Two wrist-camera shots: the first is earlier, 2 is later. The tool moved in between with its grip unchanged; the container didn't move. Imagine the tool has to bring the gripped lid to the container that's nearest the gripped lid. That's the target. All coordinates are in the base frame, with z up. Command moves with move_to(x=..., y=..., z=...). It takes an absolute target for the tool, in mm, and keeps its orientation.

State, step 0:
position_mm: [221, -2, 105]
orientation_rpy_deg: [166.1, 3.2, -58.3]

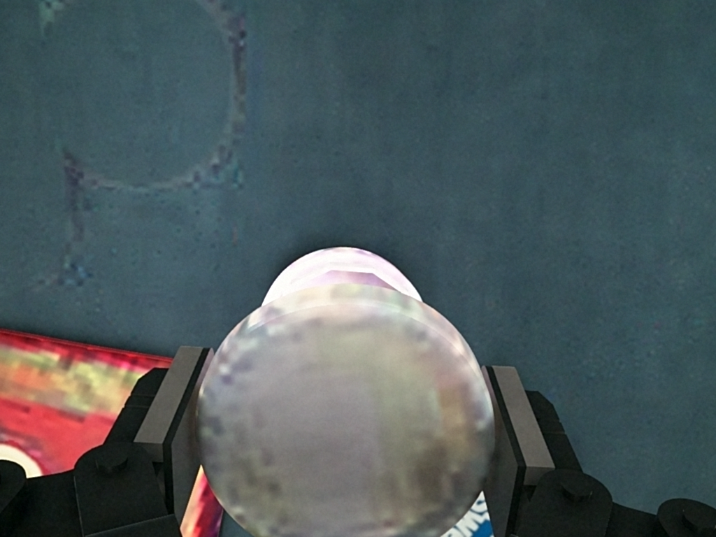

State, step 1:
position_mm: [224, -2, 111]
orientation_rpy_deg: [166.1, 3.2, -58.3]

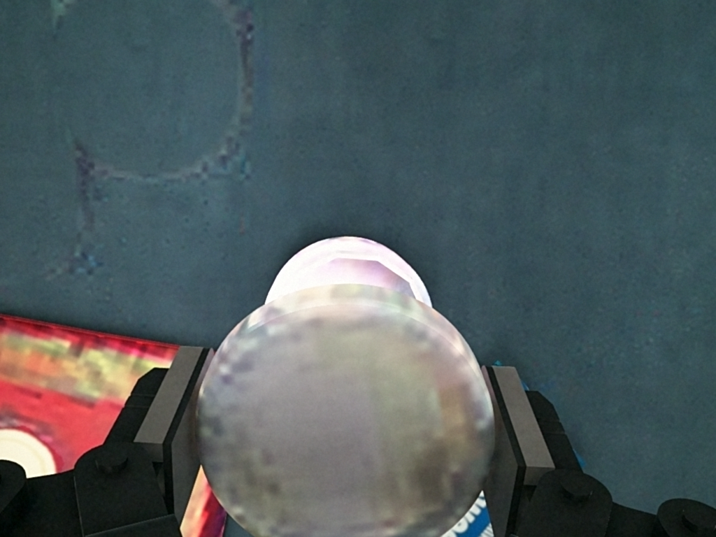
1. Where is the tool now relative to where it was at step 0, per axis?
[3, 0, 6]

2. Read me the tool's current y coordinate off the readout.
-2 mm
